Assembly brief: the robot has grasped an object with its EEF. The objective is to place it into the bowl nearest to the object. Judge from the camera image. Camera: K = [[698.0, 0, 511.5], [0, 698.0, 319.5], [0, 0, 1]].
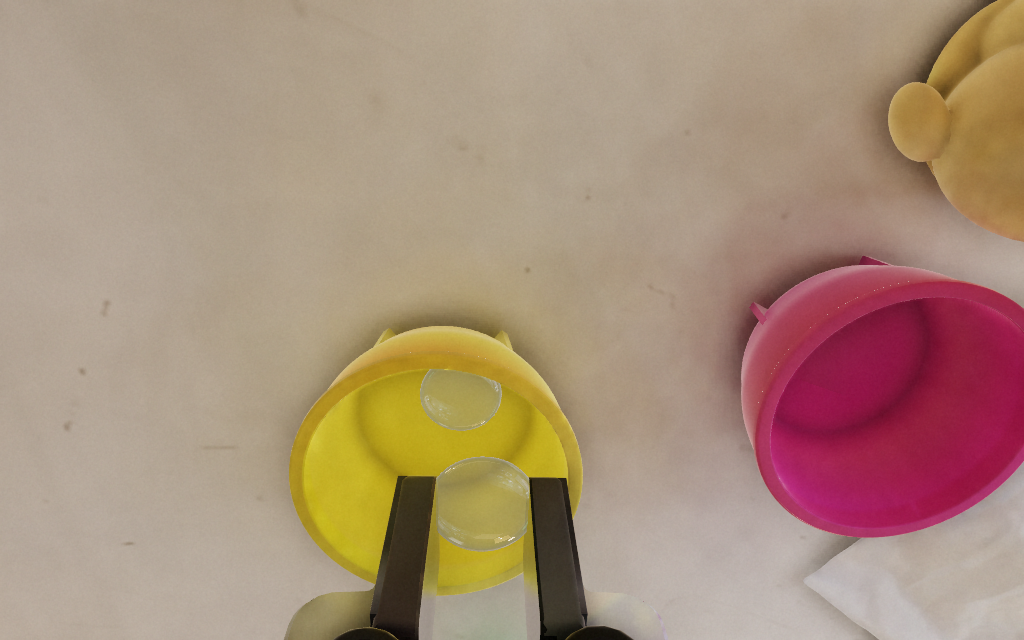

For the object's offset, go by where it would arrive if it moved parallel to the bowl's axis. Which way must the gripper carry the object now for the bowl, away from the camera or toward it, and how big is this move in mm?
Away from the camera, 3 mm.
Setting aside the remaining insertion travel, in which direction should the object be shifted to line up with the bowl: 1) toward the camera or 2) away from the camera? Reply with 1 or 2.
2
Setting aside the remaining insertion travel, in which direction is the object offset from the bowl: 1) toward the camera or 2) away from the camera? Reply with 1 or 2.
1
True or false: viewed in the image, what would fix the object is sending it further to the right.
False
